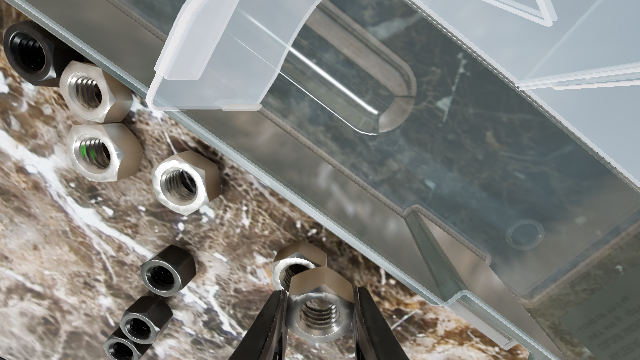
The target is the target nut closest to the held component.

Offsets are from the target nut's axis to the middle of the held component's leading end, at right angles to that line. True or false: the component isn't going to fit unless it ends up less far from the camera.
False
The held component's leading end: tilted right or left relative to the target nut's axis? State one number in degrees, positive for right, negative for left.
-6
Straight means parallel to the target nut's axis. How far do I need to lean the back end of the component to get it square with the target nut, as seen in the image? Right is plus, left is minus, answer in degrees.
-6°
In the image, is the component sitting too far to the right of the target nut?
Yes
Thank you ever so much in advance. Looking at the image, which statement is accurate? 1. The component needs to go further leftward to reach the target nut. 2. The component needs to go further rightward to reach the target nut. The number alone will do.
1
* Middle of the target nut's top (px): (297, 280)
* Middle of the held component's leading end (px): (319, 292)
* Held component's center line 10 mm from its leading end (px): (319, 312)
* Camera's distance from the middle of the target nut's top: 11.6 cm
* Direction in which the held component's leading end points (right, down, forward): [0.02, -0.30, 0.95]
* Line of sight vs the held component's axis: 42 degrees
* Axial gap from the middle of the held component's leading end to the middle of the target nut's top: 0.81 cm
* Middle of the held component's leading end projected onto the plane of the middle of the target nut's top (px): (321, 278)
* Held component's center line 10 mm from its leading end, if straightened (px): (316, 312)
